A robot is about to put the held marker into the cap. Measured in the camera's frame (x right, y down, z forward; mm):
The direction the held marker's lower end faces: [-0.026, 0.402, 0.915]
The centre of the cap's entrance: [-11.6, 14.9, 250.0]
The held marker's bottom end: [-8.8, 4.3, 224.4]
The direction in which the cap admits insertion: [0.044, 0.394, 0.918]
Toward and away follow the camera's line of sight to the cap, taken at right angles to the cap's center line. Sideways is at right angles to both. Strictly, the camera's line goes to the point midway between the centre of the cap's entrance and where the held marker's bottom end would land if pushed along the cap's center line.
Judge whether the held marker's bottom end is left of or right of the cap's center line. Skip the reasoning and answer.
right
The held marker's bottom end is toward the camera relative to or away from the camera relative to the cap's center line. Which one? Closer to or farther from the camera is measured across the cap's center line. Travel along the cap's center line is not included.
toward
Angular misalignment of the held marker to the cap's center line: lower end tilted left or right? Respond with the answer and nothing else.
left
